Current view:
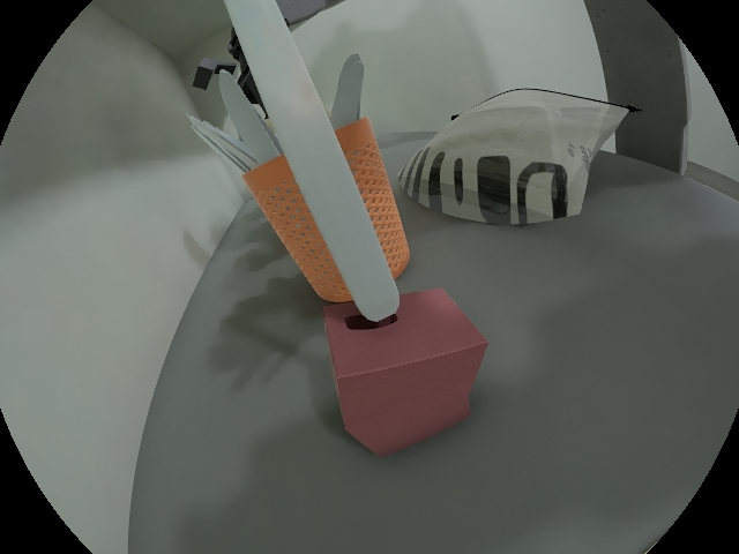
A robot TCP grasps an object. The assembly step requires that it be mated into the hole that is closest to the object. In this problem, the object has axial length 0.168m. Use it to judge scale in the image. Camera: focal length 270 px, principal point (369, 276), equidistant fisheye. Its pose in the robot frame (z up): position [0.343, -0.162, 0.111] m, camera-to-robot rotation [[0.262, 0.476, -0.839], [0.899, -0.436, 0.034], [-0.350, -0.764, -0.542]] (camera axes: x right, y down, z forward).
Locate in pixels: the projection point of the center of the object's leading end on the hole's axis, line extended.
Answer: (372, 304)
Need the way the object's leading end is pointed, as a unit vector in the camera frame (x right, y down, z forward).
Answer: [0.33, 0.77, 0.55]
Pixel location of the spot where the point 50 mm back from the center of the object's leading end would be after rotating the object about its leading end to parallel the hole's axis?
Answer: (387, 119)
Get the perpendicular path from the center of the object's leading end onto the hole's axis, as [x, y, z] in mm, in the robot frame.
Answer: [-5.9, -1.9, 0.7]
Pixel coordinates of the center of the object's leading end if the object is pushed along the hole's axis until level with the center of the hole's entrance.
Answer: (384, 331)
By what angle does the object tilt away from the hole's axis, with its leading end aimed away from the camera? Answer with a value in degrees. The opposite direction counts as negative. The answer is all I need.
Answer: +7
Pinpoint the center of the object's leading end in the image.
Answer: (384, 314)
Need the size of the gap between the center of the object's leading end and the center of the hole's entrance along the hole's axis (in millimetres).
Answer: 6 mm
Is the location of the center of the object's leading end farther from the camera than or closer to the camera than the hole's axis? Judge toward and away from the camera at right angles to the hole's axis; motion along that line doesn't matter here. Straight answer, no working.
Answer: Closer
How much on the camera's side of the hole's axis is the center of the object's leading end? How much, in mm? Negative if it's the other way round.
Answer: +5
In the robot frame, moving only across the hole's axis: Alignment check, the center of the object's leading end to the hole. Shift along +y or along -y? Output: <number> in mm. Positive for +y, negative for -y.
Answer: -2
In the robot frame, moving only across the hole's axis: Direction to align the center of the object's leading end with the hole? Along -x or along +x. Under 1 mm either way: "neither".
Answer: -x
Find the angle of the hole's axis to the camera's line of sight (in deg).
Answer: 51 degrees
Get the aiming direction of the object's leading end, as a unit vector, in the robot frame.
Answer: [-0.01, -0.02, -1.00]
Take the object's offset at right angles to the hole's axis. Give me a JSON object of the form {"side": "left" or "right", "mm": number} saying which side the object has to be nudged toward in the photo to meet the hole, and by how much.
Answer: {"side": "left", "mm": 4}
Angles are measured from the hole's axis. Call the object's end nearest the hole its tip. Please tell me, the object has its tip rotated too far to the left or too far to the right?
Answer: Too far to the right.
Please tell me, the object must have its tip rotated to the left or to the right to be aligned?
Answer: To the left.
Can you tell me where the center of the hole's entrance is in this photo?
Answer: (372, 320)
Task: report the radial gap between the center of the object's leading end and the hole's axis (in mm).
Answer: 6 mm
